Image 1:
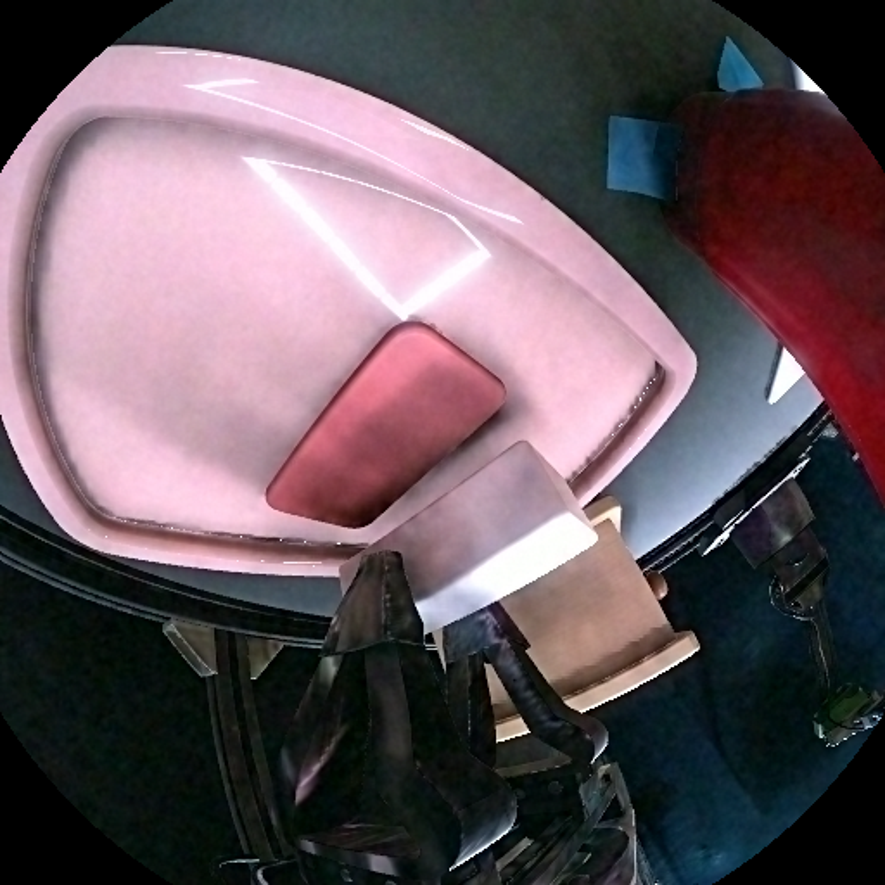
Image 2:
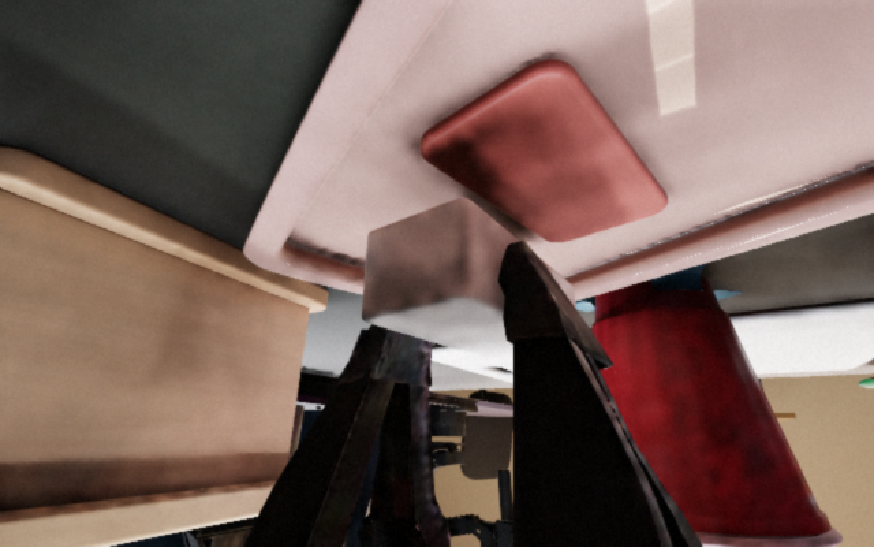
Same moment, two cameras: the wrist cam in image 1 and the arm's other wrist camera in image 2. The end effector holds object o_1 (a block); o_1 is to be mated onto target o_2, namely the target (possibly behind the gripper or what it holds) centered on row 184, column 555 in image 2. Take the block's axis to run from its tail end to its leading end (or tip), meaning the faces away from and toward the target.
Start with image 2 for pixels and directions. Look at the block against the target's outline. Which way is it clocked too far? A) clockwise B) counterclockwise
A
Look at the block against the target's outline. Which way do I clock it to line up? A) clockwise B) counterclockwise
B
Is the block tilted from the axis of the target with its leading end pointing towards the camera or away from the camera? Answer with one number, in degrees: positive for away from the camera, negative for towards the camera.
0
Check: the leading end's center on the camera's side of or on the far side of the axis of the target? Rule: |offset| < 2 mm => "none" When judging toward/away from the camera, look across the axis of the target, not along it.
far side
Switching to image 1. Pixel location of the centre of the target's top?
(378, 455)
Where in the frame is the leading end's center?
(446, 522)
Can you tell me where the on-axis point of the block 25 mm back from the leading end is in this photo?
(472, 596)
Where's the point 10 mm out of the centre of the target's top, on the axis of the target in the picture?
(384, 481)
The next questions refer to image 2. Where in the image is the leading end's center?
(484, 258)
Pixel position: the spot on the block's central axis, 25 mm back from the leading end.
(488, 339)
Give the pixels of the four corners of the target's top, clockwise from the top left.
(406, 152), (560, 57), (676, 211), (552, 247)
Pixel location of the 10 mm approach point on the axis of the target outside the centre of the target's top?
(558, 215)
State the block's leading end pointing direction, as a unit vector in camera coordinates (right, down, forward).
[0.00, -0.93, 0.37]
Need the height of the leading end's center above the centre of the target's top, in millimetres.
17.1 mm
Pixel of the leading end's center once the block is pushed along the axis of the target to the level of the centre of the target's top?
(483, 209)
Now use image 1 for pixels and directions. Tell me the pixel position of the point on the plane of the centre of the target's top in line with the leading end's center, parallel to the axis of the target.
(431, 480)
